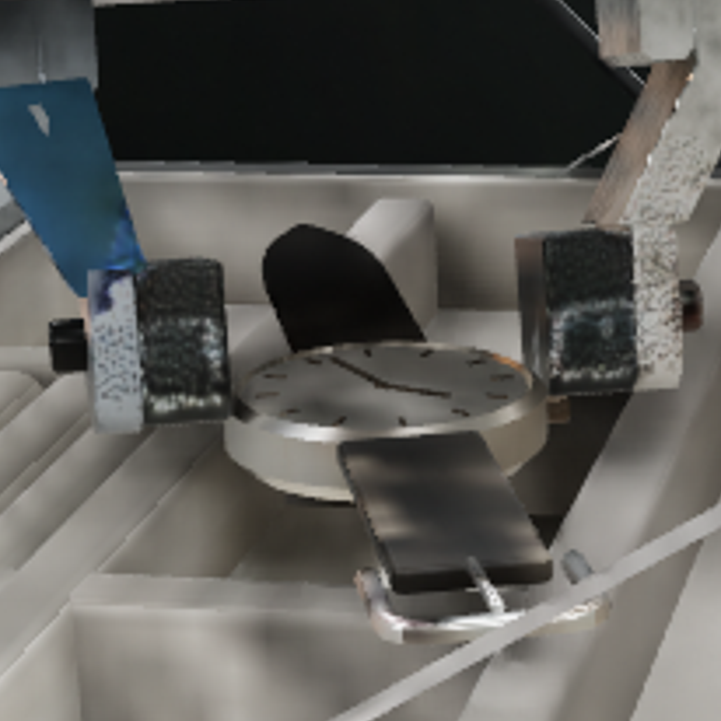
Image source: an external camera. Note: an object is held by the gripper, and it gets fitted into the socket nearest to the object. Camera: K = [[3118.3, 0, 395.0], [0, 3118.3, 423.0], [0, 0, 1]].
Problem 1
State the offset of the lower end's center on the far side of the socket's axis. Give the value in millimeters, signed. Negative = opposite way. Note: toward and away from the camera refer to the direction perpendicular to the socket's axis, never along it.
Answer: -3.6
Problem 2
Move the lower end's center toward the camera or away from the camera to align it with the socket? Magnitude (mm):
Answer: Away, 3.6 mm
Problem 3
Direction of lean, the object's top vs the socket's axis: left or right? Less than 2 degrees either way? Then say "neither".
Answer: neither
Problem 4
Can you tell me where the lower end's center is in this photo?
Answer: x=386, y=454
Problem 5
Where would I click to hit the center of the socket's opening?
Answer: x=387, y=469
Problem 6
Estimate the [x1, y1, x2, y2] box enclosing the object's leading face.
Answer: [231, 406, 542, 506]
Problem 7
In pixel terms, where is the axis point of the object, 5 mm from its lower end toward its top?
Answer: x=385, y=410
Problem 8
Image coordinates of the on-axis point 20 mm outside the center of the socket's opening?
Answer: x=379, y=292
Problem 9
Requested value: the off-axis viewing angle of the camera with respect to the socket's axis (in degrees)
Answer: 71 degrees
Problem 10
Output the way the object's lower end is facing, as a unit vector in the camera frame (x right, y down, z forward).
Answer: [0.03, 0.95, 0.31]
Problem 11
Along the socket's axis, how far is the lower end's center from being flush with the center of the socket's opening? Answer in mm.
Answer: 2.9 mm
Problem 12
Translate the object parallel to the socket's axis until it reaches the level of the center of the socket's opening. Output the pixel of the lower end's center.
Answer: x=388, y=479
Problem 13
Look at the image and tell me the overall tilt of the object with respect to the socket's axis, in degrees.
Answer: 1 degree
